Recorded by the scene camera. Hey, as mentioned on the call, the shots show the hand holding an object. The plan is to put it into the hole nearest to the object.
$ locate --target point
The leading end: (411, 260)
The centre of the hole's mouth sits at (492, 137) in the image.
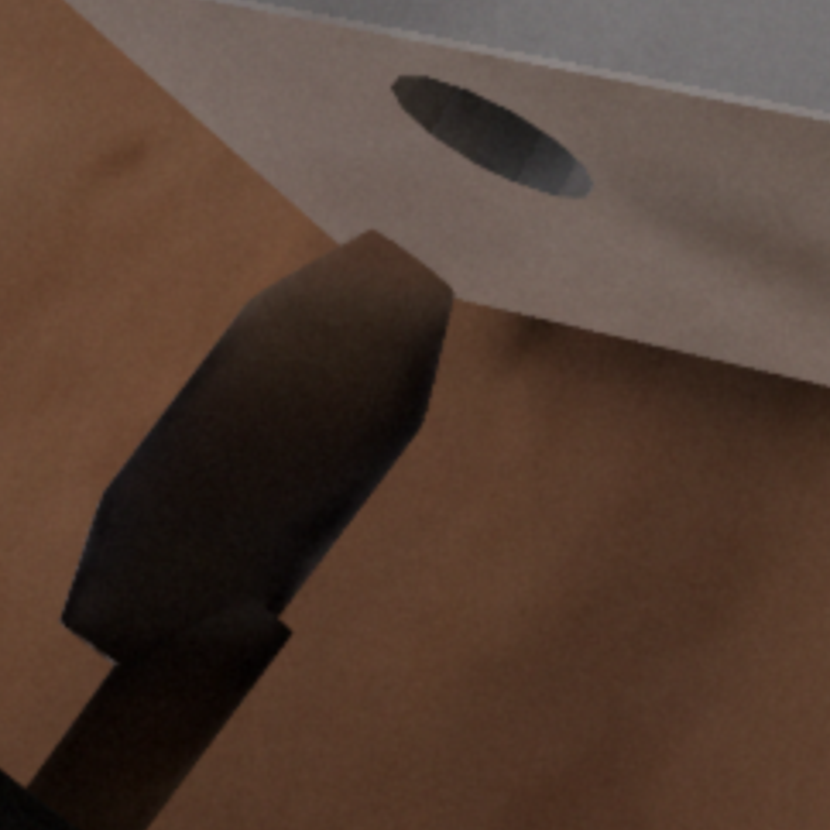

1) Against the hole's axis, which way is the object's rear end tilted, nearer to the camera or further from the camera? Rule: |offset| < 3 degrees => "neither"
further

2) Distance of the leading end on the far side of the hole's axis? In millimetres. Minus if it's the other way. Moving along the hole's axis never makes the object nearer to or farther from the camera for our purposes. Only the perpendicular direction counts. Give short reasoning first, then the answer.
Leading end at (411, 260), hole at (492, 137)
Gap along the axis ≈ 13.0 mm
Pushed straight in, it lands at (485, 128)
Its miss has a component of 4.5 px nearer to the camera
Scale that way ≈ 3.35 px/mm
Offset = 4.5 / 3.35 = 1.3 mm
So: -1.3

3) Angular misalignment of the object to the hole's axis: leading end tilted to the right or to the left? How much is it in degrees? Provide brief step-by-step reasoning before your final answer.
Leading end at (411, 260)
30 mm back along its center line: (195, 553)
If it were straight, that would be at (238, 572)
The difference has a component of 47.2 px to the left
At about 12.26 px/mm, that's 47.2 / 12.26 = 3.8 mm
Its rear end leans asin(3.8 / 30) = 7° that way, so its leading end points to the right
So: right, 7 degrees
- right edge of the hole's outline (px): (593, 193)
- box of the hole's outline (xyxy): [392, 76, 592, 197]
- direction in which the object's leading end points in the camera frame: [0.59, -0.80, 0.09]
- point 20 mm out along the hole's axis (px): (379, 341)
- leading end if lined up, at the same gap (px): (419, 269)
